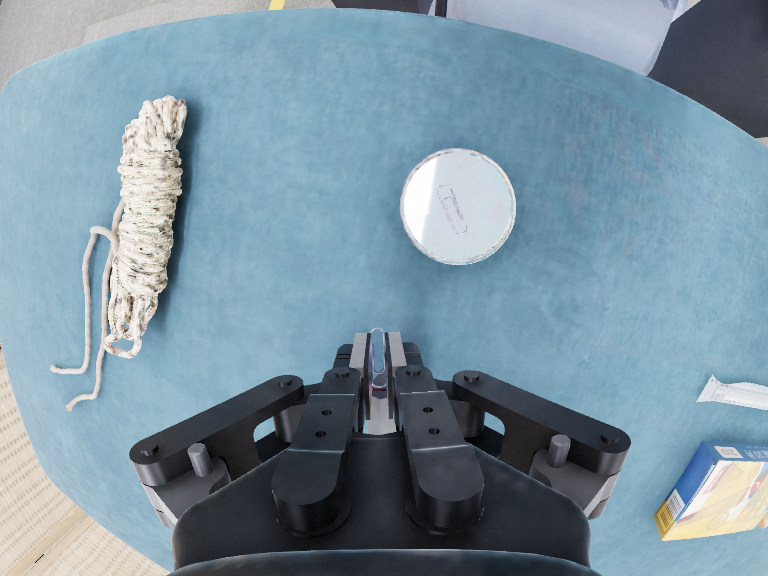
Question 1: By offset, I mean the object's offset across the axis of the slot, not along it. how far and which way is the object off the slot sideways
1.7 mm left

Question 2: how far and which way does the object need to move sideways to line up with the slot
1.7 mm right

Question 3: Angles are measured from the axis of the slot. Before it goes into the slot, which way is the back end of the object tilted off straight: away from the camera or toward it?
The back end is tilted 8° away from the camera.

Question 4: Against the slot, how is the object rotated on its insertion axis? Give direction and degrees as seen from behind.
Anticlockwise 26°

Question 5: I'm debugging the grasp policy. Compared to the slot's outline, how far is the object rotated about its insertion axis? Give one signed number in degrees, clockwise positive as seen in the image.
-26°

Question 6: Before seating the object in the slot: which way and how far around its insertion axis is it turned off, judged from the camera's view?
counterclockwise 26°

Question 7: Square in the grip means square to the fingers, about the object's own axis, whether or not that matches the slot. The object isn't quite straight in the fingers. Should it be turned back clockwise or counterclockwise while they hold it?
It should be turned back clockwise, 14 degrees.
